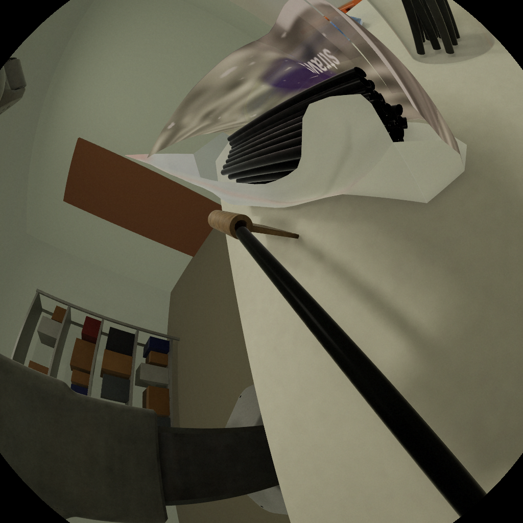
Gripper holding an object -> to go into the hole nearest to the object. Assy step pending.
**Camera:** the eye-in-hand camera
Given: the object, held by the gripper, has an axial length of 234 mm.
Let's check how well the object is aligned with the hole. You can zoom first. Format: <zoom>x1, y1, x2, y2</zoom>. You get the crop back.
<zoom>200, 180, 300, 280</zoom>
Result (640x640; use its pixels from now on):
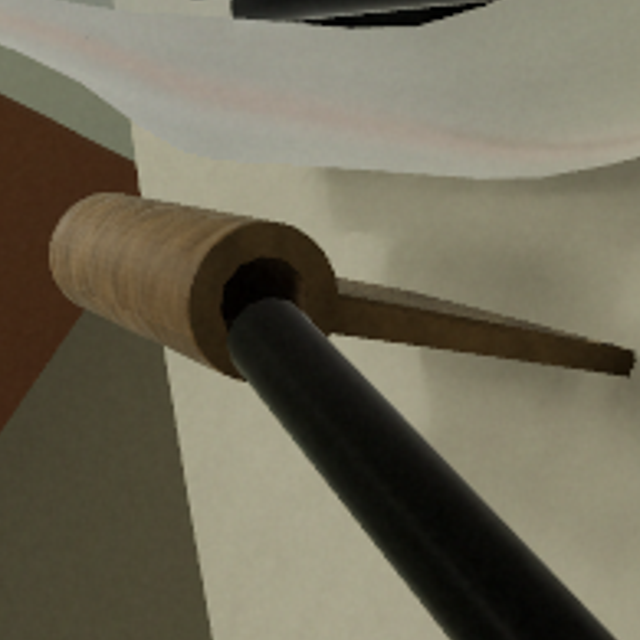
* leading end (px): [268, 338]
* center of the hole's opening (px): [265, 303]
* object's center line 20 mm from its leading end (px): [337, 417]
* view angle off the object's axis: 28.1°
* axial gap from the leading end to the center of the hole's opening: 0.80 cm
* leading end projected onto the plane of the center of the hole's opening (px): [239, 327]

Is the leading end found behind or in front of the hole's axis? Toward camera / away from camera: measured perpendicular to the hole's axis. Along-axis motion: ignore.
in front

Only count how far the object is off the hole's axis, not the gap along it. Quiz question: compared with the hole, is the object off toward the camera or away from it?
Toward it

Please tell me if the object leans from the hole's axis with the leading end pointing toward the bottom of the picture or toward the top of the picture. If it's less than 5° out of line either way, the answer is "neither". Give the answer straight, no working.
up

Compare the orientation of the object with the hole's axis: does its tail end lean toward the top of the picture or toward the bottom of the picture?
down
